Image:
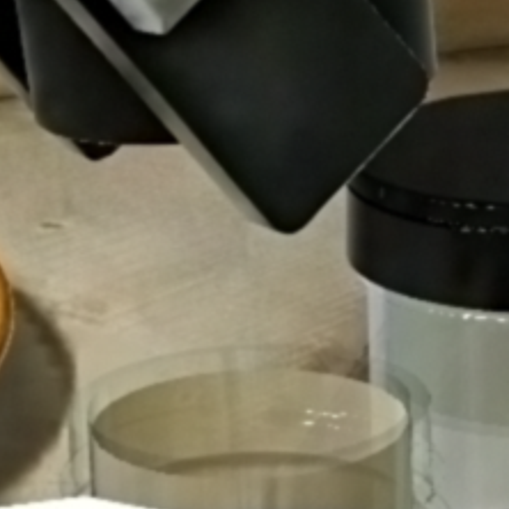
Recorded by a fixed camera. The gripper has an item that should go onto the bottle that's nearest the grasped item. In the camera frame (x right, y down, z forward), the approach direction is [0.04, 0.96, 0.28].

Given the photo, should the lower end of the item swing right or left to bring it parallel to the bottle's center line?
left
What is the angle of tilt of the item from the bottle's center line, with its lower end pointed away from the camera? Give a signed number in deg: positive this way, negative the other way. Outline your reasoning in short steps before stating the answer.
If it were straight, the item would be seen about 74° from end-on
It's seen about 77° from end-on
Its top leans 77 - 74 = 3° away from the camera, so its lower end points toward the camera
Final answer: -3
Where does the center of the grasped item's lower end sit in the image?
(235, 93)
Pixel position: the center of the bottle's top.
(249, 403)
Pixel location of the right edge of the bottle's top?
(432, 396)
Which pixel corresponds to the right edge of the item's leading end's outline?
(437, 68)
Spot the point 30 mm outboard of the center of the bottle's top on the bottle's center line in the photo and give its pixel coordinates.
(238, 123)
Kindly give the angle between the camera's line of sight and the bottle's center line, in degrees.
70°
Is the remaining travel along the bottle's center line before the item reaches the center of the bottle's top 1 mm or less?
no
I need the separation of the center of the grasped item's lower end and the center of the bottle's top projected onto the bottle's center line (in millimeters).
33.1 mm
